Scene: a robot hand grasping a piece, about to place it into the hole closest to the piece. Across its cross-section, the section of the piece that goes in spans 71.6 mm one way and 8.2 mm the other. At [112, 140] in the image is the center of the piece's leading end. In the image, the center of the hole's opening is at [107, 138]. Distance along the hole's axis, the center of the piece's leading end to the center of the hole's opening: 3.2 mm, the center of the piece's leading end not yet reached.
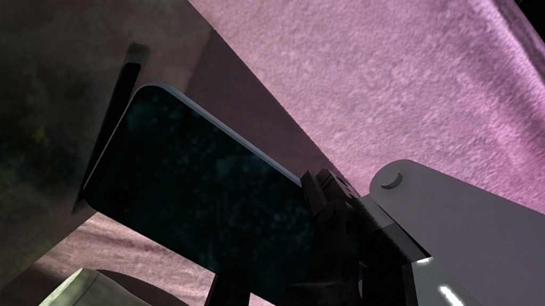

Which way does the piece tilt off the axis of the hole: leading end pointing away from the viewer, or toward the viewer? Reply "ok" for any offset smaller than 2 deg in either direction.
ok
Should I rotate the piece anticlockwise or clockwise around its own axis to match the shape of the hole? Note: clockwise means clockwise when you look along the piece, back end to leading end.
anticlockwise
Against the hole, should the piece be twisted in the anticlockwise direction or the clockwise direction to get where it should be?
anticlockwise
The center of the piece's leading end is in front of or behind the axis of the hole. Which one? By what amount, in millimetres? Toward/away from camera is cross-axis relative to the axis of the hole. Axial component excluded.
2 mm in front
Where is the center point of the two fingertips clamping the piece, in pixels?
[273, 231]
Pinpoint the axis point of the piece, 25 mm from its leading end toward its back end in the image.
[163, 172]
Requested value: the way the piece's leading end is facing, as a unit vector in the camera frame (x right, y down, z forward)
[-0.79, -0.58, -0.20]
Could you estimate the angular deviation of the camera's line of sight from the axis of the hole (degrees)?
66
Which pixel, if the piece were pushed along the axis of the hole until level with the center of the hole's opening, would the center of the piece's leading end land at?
[105, 137]
